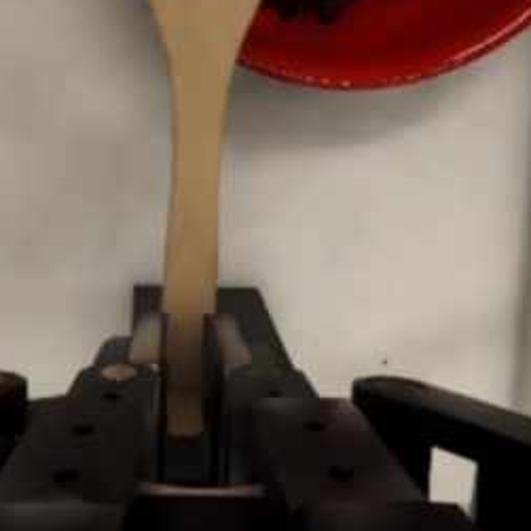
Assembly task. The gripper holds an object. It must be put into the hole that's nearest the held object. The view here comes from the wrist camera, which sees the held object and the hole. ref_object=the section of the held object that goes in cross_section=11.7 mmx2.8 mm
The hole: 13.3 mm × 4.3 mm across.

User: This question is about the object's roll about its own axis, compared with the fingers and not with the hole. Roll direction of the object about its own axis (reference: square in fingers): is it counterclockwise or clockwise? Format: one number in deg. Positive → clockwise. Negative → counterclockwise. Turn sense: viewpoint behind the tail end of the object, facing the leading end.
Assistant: 0.7
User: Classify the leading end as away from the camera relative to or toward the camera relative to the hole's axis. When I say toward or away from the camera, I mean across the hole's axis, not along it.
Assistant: away
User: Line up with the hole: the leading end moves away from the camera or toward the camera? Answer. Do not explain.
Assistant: toward
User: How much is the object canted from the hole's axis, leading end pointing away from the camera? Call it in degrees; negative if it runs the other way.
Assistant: -1.1
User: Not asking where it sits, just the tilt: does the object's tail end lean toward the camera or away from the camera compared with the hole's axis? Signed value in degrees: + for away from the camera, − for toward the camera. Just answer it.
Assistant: 1.1
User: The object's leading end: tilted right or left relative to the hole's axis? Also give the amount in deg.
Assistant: 0.6 degrees right
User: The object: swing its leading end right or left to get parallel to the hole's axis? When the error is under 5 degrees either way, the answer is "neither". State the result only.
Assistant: neither
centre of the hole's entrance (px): (194, 487)
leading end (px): (183, 434)
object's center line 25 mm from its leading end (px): (188, 335)
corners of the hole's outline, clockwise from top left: (165, 480), (222, 481), (224, 493), (166, 493)
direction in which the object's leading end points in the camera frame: [-0.04, 0.95, 0.29]
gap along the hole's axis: 10.6 mm
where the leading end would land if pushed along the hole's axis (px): (181, 472)
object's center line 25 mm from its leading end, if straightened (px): (189, 336)
